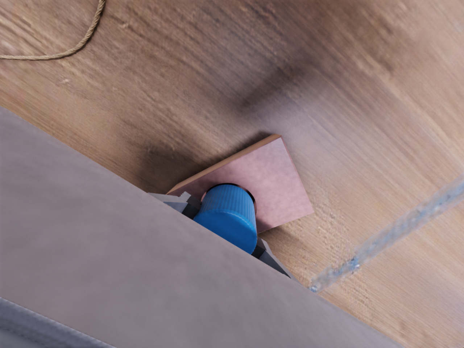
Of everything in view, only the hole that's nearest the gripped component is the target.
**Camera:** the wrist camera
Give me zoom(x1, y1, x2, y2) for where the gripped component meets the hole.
zoom(200, 160, 300, 260)
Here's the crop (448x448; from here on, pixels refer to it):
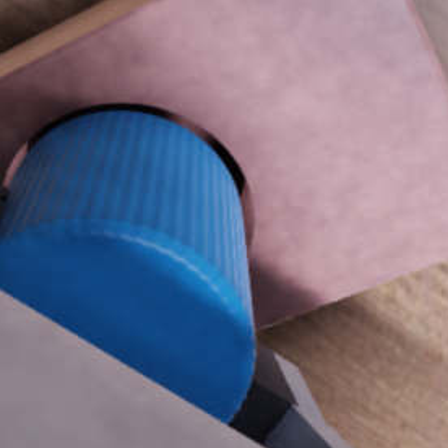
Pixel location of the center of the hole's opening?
(125, 221)
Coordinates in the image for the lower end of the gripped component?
(123, 218)
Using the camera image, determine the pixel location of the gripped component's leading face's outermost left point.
(9, 197)
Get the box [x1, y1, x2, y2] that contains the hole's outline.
[0, 102, 254, 325]
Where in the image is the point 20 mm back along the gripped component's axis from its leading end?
(110, 291)
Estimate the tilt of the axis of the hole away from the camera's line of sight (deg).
33
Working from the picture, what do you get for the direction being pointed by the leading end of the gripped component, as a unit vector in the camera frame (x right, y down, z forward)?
[0.07, -0.33, 0.94]
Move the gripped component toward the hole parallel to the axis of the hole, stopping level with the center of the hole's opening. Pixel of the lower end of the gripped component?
(125, 211)
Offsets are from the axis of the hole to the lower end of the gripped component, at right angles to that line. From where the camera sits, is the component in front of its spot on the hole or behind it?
in front
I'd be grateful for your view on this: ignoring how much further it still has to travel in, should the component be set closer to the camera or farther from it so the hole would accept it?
farther
